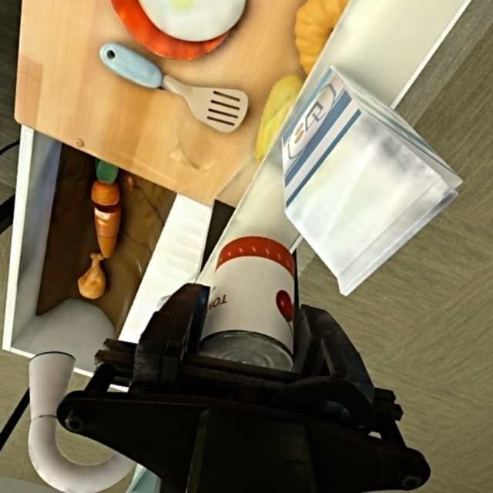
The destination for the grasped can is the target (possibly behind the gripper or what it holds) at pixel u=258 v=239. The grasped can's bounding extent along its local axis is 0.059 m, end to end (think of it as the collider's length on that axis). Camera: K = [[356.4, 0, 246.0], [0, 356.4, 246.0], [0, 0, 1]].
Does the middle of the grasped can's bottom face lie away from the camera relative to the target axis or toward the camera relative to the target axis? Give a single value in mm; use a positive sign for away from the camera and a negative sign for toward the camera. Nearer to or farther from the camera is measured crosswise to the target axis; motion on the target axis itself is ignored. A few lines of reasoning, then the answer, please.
Leading end at (255, 264), target at (258, 239)
Gap along the axis ≈ 24.1 mm
Pushed straight on, it lands at (257, 239)
Its miss has a component of 0.1 px toward the camera
Scale that way ≈ 1.38 px/mm
Offset = 0.1 / 1.38 = 0.1 mm
Answer: -0.1
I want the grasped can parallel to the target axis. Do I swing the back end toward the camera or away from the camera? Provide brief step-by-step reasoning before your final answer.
If it were straight, the grasped can would be seen about 39° from end-on
It's seen about 46° from end-on
Its back end leans 46 - 39 = 7° away from the camera, so its leading end points toward the camera
Answer: toward
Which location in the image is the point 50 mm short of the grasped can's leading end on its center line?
(246, 346)
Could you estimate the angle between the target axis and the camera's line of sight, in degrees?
35 deg
